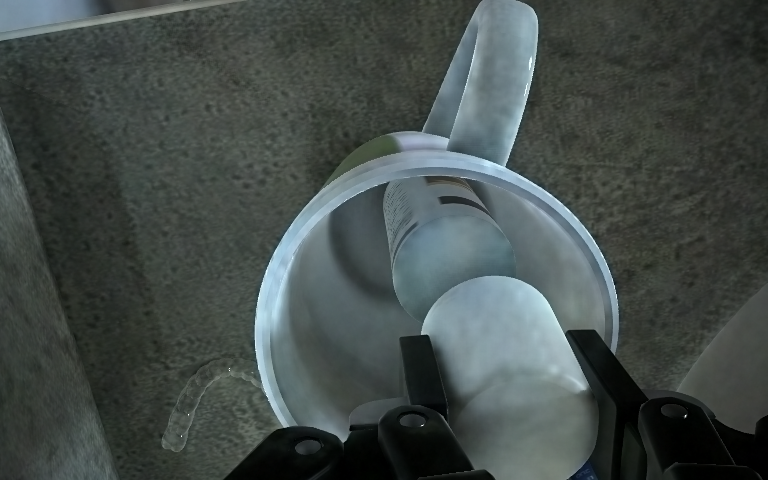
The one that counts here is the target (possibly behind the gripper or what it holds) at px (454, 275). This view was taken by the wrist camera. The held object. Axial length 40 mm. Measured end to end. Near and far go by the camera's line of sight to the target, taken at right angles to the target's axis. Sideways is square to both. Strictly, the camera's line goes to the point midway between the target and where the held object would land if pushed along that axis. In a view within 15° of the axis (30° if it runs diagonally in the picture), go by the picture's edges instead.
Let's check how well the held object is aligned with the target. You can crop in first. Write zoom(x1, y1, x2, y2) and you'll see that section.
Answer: zoom(200, 70, 610, 480)
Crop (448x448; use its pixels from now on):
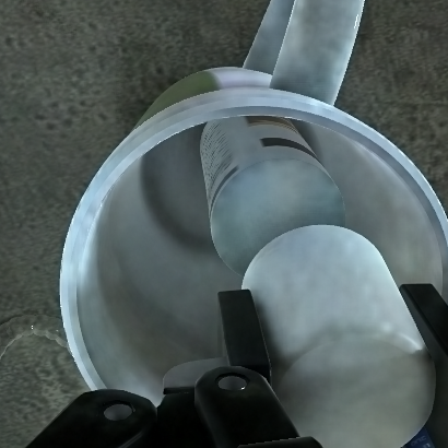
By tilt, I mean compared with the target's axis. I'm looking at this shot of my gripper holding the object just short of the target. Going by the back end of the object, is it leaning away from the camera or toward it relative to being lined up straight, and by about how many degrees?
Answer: Away from the camera, 6°
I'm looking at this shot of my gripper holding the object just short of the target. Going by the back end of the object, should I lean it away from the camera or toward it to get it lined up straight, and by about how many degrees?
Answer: Toward the camera, 6°
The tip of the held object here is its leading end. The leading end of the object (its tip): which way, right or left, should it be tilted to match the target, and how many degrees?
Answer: Left, 2°
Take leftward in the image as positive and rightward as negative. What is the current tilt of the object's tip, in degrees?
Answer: -2°
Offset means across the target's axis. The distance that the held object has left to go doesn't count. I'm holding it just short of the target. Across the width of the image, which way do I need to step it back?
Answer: To the left.
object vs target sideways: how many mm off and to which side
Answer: 2.3 mm, right
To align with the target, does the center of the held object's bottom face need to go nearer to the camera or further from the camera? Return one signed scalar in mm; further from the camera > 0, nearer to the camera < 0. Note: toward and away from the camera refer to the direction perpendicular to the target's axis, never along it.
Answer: -11.0
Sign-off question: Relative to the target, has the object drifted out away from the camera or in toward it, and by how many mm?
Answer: Out away from the camera, 11.0 mm
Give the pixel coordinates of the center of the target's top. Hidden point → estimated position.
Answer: [278, 224]
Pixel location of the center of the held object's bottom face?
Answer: [314, 290]
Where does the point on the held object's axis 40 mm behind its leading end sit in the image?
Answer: [350, 401]
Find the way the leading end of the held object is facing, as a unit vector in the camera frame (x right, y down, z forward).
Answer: [-0.03, -0.39, 0.92]
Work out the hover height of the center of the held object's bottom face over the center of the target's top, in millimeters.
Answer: 19.4 mm
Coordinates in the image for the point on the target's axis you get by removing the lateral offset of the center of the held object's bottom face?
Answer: [289, 253]
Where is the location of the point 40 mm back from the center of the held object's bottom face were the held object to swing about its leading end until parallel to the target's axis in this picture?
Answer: [352, 382]
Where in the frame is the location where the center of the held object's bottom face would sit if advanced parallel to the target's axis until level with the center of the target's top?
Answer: [301, 258]
